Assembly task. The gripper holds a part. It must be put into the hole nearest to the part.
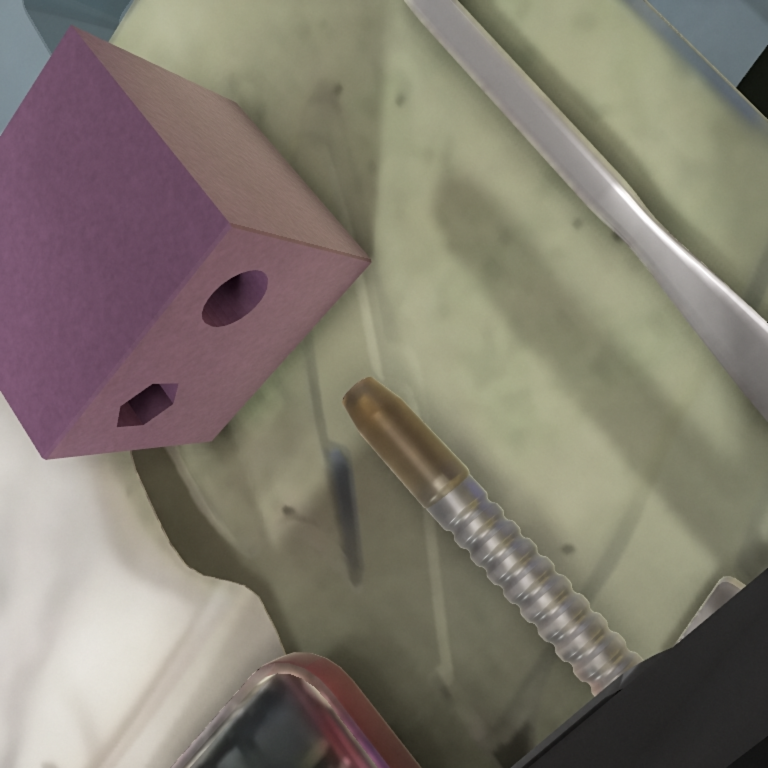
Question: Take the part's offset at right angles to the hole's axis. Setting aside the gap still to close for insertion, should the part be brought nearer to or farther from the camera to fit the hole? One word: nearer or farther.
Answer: nearer
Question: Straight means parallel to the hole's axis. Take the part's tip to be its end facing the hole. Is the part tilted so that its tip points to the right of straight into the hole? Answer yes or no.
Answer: no
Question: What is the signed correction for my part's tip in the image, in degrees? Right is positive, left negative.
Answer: 4°
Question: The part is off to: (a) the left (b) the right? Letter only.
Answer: b
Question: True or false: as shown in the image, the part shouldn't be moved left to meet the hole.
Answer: False
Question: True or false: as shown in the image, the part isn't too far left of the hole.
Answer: True
